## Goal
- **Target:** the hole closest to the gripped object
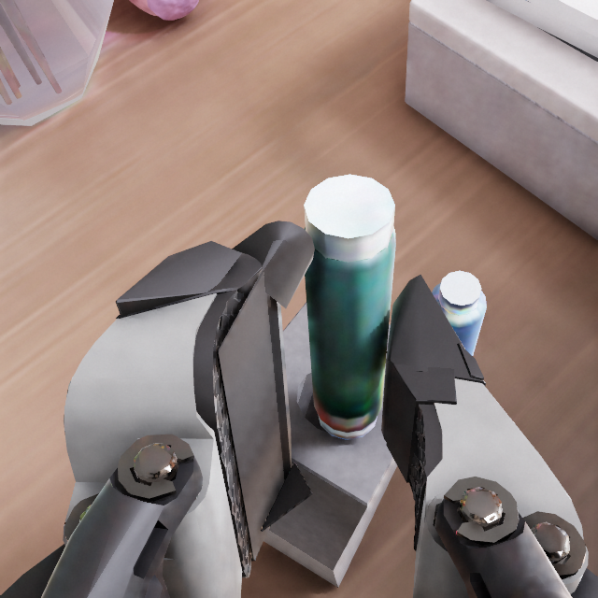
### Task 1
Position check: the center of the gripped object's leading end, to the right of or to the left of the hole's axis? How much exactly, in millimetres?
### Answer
Right, 3.5 mm
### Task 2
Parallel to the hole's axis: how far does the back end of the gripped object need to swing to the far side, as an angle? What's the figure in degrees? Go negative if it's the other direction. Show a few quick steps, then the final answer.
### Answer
Leading end at (347, 412)
50 mm back along its center line: (348, 275)
If it were straight, that would be at (407, 262)
The difference has a component of 26.9 px to the near side
At about 3.78 px/mm, that's 26.9 / 3.78 = 7.1 mm
Its back end leans asin(7.1 / 50) = 8° that way, so its leading end points to the far side
Final answer: 8
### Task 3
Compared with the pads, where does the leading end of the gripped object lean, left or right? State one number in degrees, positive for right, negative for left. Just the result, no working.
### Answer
0
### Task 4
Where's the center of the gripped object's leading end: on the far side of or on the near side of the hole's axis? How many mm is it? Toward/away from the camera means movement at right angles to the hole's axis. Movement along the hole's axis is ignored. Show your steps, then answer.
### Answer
Leading end at (347, 412), hole at (336, 400)
Gap along the axis ≈ 3.2 mm
Pushed straight in, it lands at (344, 419)
Its miss has a component of 14.9 px to the near side
Scale that way ≈ 3.41 px/mm
Offset = 14.9 / 3.41 = 4.4 mm
Final answer: Near side, 4.4 mm
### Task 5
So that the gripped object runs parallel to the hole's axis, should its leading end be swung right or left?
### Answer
Left
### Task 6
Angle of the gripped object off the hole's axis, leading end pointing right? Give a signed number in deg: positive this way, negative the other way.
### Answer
10
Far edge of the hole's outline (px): (348, 370)
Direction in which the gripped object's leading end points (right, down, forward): [0.05, 0.62, 0.79]
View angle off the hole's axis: 36°
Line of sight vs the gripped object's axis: 29°
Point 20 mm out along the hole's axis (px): (355, 349)
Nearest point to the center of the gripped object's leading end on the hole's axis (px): (339, 392)
